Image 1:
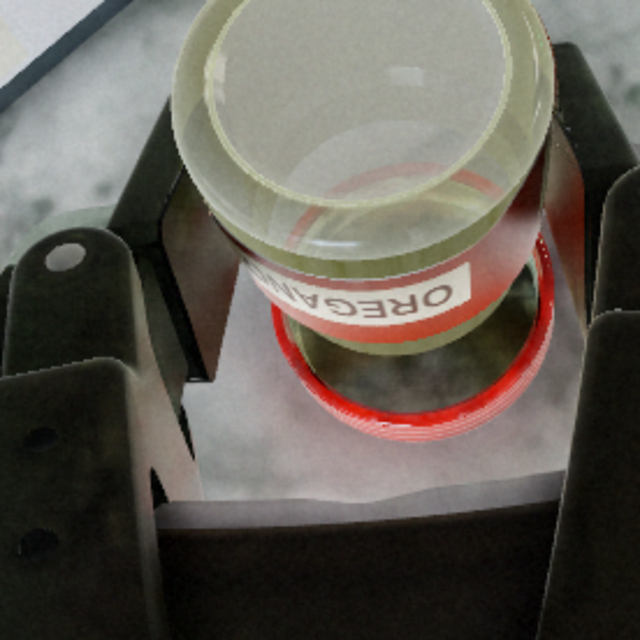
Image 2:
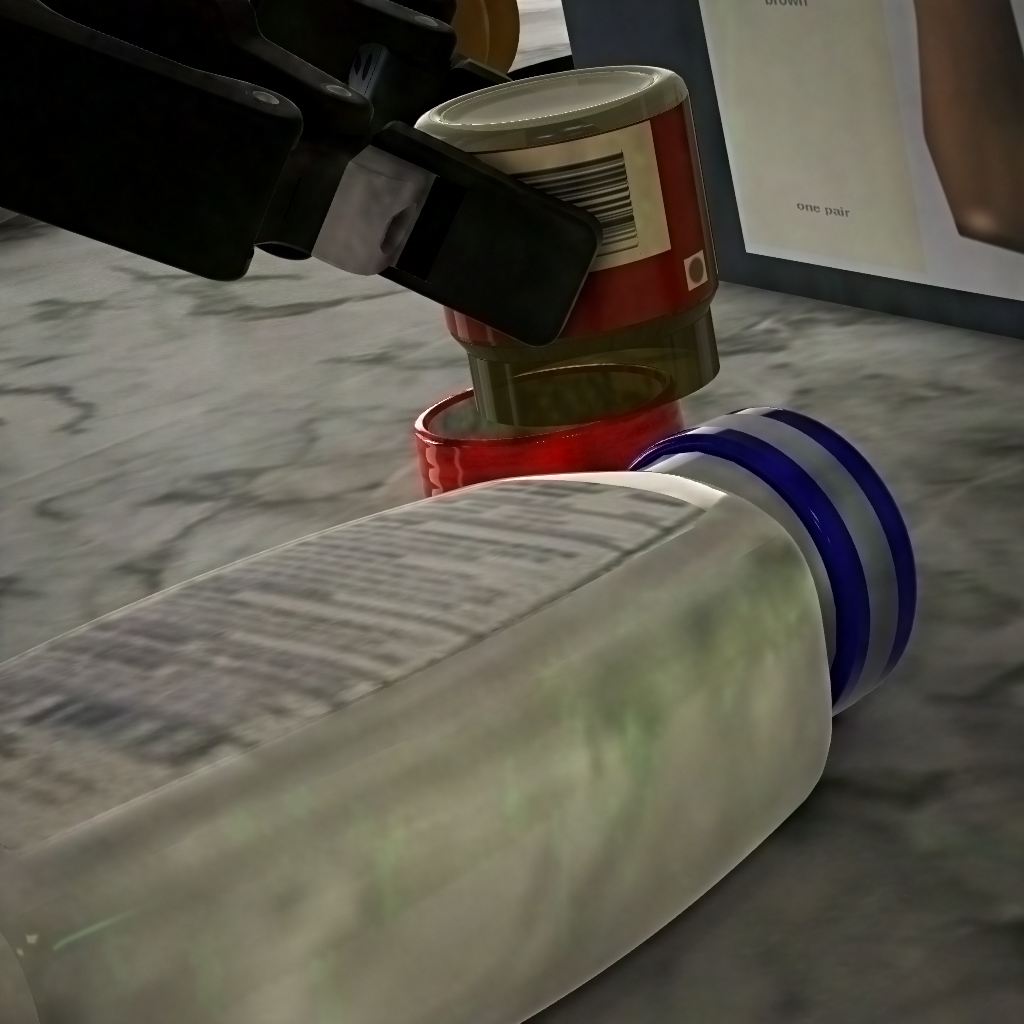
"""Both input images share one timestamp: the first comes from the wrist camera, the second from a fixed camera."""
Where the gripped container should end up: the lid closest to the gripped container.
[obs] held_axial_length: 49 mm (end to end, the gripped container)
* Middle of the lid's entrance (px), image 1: (410, 286)
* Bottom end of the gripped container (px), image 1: (394, 231)
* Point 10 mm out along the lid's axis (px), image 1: (403, 264)
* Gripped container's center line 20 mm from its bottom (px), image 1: (381, 176)
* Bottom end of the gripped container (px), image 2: (598, 386)
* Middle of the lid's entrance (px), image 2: (544, 401)
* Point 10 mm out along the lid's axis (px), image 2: (533, 342)
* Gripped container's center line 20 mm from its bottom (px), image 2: (576, 268)
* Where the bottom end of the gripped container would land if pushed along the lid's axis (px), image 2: (599, 392)
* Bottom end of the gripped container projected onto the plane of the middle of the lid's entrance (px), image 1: (395, 234)
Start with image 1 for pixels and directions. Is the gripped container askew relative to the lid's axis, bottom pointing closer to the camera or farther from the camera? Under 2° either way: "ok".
ok
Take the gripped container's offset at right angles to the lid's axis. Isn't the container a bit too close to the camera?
No
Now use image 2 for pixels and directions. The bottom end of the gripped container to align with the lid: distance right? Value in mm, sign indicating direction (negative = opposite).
-9.1
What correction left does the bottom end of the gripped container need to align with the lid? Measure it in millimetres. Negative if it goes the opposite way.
9.1
